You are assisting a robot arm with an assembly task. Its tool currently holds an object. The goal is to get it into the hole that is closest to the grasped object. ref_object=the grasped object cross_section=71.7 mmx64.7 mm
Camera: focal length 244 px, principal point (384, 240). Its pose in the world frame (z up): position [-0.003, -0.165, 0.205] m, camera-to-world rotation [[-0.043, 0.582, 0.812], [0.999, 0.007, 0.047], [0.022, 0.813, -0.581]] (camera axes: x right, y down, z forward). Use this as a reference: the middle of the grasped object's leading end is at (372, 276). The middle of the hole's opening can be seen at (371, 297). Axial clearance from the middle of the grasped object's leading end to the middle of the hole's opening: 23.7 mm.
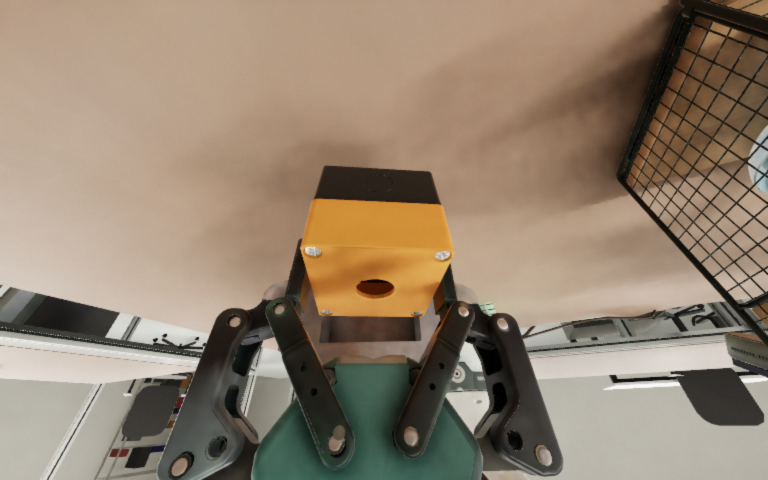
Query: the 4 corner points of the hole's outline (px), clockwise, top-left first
(329, 261), (413, 260), (422, 340), (318, 343)
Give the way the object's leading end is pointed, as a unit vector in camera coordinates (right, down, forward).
[-0.08, 0.65, 0.76]
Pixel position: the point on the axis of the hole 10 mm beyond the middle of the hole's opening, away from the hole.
(370, 292)
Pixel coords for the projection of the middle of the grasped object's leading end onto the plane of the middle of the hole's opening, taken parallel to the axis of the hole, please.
(373, 289)
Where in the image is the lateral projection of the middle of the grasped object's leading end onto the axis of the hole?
(369, 285)
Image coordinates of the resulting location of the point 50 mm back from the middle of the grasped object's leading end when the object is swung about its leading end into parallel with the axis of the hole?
(370, 238)
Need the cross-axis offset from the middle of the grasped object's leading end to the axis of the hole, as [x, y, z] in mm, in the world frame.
[0.1, -2.1, 6.7]
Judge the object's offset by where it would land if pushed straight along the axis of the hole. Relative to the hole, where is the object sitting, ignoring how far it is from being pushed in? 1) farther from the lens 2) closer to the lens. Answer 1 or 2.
1
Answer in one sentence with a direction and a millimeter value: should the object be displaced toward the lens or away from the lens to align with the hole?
It should be displaced 6.5 mm toward the lens.
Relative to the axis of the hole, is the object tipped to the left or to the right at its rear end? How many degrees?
Right, 5 degrees
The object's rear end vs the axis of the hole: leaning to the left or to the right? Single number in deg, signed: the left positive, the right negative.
-5
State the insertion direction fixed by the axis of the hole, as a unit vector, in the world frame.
[1.00, 0.04, 0.00]
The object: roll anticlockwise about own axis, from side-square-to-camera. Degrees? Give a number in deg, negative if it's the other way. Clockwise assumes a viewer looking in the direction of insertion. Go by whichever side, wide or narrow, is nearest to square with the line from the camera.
4
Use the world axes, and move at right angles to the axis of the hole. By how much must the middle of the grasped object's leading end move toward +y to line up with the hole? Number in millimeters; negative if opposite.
-2.1
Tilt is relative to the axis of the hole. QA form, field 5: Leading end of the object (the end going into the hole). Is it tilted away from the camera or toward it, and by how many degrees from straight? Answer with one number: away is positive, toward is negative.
-5°
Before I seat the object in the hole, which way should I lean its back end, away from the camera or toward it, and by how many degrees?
Toward the camera, by 5 degrees.
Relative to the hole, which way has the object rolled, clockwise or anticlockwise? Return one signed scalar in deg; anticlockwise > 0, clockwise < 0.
0
